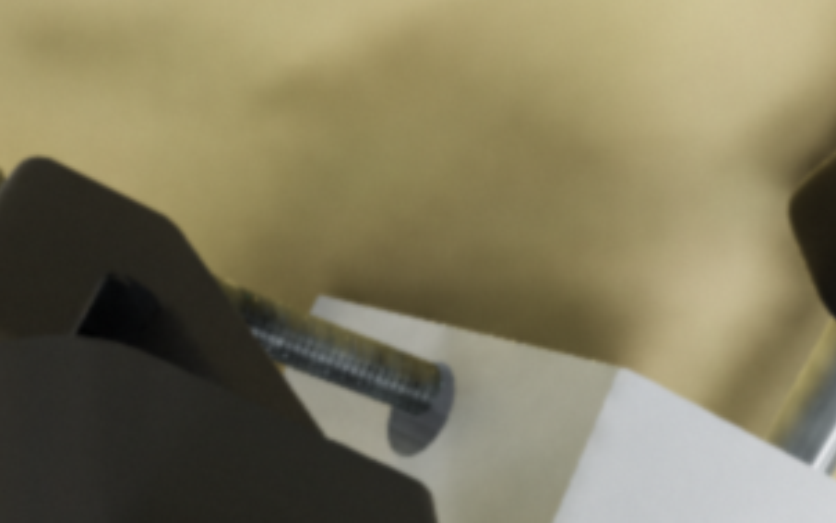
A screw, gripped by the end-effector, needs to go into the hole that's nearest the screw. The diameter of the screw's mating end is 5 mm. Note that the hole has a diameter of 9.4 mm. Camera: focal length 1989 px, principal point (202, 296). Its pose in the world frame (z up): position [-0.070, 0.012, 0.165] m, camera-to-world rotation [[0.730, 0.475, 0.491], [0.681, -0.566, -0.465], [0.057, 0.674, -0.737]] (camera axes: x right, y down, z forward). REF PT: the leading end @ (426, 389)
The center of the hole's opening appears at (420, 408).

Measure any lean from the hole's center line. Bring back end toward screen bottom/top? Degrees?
Toward screen top, 4°
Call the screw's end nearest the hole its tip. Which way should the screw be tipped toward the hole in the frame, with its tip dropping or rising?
dropping
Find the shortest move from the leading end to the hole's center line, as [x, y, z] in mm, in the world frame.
[0.3, -2.3, -0.2]
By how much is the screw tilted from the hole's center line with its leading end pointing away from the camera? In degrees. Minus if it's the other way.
5
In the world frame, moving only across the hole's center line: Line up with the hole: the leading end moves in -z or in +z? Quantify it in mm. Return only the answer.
0 mm
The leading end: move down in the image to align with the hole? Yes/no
yes
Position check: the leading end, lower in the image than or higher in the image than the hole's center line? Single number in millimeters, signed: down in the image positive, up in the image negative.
-2
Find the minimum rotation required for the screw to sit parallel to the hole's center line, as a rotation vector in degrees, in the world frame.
[1, -7, 0]
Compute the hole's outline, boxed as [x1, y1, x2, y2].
[387, 361, 455, 456]
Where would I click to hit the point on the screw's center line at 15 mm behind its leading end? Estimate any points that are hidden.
(295, 339)
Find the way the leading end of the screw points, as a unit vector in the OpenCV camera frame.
[0.80, 0.31, 0.51]
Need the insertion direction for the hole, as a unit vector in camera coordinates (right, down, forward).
[0.81, 0.40, 0.43]
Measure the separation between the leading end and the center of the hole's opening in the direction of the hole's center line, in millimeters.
1 mm
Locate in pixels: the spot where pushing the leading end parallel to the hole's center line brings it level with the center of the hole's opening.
(437, 395)
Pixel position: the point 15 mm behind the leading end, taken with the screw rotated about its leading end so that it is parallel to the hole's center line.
(293, 323)
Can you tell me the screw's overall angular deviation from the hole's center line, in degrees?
7°
